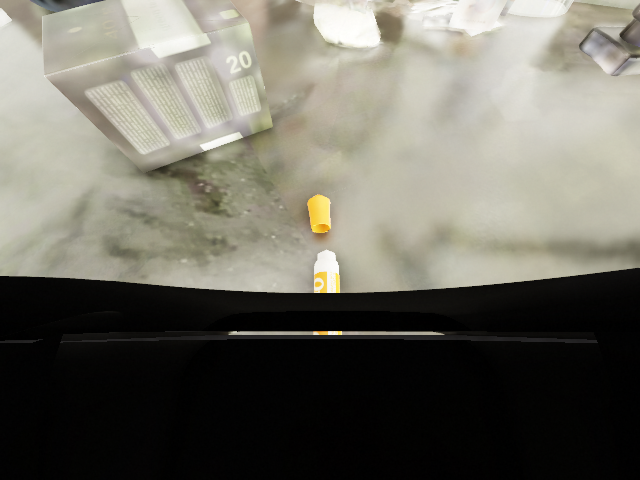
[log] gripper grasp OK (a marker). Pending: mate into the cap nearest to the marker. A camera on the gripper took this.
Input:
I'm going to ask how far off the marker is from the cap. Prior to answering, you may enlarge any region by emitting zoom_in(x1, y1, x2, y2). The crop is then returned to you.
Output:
zoom_in(280, 210, 400, 330)
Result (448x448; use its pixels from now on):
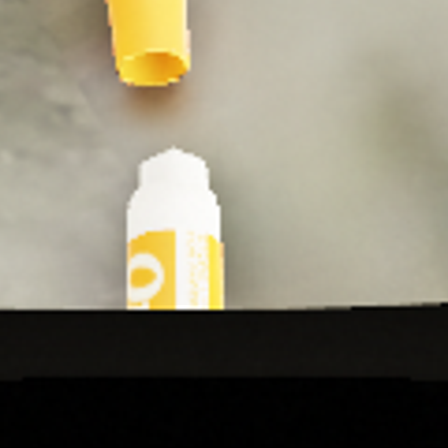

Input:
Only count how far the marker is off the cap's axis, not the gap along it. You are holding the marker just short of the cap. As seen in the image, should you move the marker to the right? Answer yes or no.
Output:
No

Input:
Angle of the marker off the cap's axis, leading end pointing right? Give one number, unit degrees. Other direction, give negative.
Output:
4

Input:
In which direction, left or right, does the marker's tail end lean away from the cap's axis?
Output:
left

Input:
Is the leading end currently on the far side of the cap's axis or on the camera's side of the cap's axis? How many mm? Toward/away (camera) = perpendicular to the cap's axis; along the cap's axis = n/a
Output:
camera's side, 2.9 mm

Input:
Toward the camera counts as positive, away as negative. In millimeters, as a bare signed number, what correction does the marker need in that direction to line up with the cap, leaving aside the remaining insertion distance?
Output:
-2.9
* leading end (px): (172, 149)
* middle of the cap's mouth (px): (152, 68)
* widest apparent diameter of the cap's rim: 66 px
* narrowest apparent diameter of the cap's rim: 32 px
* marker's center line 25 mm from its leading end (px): (175, 274)
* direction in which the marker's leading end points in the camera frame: [0.00, -0.86, 0.50]
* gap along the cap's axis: 19.6 mm
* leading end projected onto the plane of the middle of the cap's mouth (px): (164, 60)
